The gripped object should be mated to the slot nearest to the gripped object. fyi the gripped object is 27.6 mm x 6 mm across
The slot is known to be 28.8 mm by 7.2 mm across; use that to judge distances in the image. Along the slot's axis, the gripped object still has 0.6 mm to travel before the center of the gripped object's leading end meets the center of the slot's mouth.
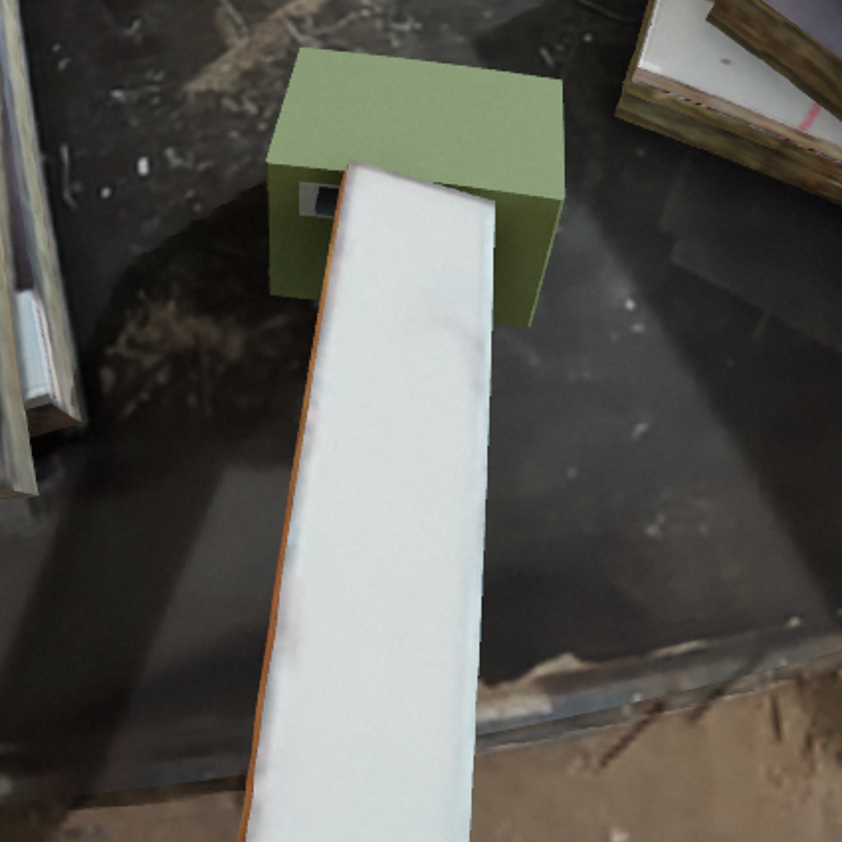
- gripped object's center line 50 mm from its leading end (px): (396,413)
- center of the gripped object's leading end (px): (418,191)
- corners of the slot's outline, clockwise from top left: (314,185), (469,204), (464,232), (313,213)
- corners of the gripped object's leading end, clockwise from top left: (349,158), (494,201), (483,222), (340,181)
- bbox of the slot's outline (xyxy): [313, 185, 469, 232]
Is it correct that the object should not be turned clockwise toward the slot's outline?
Yes
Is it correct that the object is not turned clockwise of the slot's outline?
No
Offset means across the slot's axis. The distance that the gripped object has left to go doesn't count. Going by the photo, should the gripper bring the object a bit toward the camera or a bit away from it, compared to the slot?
A bit away from the camera, 6.0 mm.
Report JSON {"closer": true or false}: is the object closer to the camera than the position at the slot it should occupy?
{"closer": true}
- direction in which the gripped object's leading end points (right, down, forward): [0.08, -0.82, 0.56]
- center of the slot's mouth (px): (390,208)
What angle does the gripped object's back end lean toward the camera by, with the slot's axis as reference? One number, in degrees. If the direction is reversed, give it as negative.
0
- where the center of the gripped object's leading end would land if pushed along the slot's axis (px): (418,188)
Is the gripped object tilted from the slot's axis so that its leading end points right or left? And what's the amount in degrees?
left, 1°
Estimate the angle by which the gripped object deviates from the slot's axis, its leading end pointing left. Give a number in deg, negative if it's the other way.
+1
